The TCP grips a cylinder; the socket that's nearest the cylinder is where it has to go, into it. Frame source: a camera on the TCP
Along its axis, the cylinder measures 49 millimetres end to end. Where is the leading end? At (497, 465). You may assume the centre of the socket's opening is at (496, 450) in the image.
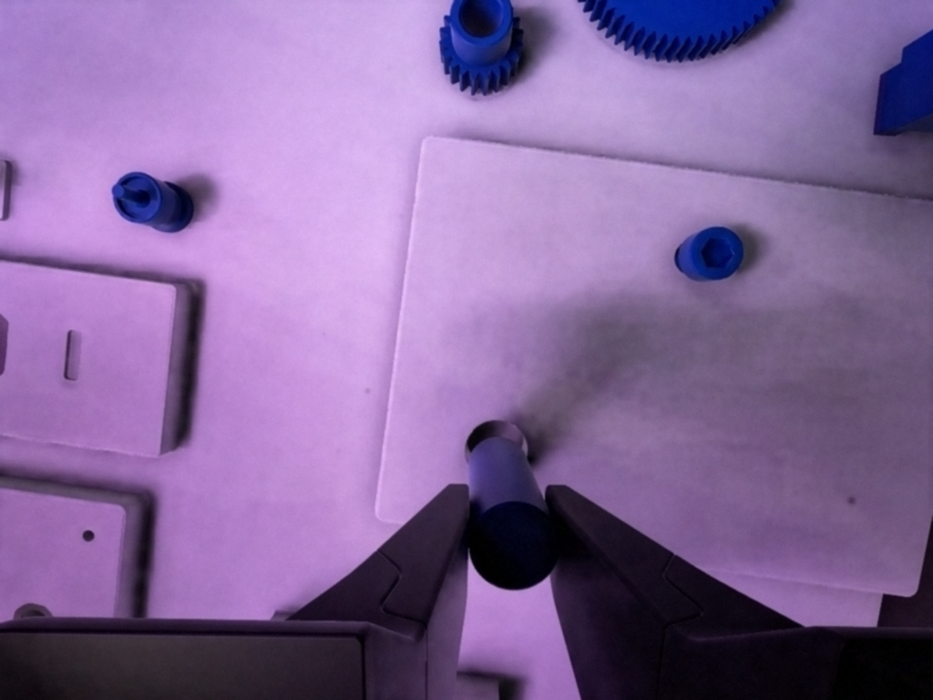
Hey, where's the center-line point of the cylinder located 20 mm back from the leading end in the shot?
(502, 490)
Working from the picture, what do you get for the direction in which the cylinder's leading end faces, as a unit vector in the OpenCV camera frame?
[0.00, -0.06, 1.00]
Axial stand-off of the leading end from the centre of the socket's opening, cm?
Hard to tell when looking along the axis: about 0.00 to 0.60 cm. A side view would help.
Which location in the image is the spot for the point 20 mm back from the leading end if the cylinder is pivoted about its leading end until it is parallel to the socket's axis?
(500, 490)
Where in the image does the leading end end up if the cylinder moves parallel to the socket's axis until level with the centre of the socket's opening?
(497, 461)
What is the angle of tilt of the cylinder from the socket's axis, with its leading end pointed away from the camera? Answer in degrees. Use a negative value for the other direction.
0
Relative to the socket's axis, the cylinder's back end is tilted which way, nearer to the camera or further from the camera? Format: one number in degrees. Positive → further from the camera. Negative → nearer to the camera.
0
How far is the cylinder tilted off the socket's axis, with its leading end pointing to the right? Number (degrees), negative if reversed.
-1
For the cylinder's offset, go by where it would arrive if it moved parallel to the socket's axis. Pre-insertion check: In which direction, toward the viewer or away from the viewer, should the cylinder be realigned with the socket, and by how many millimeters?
Toward the viewer, 3.0 mm
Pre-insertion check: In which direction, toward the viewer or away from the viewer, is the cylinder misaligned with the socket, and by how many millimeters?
Away from the viewer, 3.0 mm
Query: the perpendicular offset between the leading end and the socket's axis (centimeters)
0.30
